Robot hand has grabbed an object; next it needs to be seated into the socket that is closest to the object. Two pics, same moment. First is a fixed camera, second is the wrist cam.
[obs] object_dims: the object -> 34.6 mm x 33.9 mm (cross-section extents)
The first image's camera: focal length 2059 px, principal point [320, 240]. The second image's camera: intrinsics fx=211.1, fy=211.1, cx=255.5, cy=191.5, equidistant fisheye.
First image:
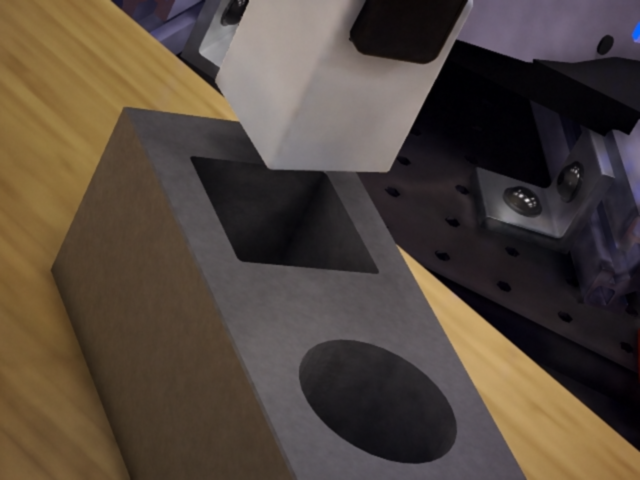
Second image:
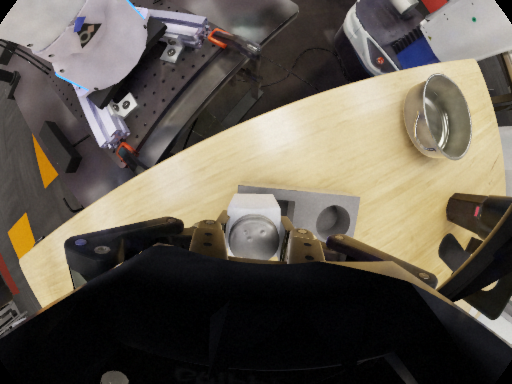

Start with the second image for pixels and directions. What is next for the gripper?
Swing the object's rear end 2° toward the top of the picture, pivoting on its leading end. Turn it 5° clockwise, as seen from its rear end. Move the object 19.0 mm to the right and 8.9 mm toward the bottom of the picture. Then guide it straight in.
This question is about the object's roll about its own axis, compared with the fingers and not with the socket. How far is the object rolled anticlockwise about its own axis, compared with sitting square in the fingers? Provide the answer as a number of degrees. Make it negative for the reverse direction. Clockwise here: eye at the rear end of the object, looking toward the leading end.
6
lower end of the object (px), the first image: [301, 127]
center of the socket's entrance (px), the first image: [284, 214]
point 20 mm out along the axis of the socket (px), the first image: [318, 149]
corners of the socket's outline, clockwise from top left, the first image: [188, 155], [325, 171], [380, 274], [238, 261]
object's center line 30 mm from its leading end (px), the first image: [347, 26]
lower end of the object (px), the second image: [253, 213]
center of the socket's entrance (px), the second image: [273, 219]
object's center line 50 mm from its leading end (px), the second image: [253, 232]
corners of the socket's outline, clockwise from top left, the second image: [255, 197], [295, 201], [290, 239], [251, 236]
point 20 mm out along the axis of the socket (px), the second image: [275, 225]
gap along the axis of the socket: 11.7 mm
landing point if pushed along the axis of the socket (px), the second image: [253, 210]
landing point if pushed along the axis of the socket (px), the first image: [282, 164]
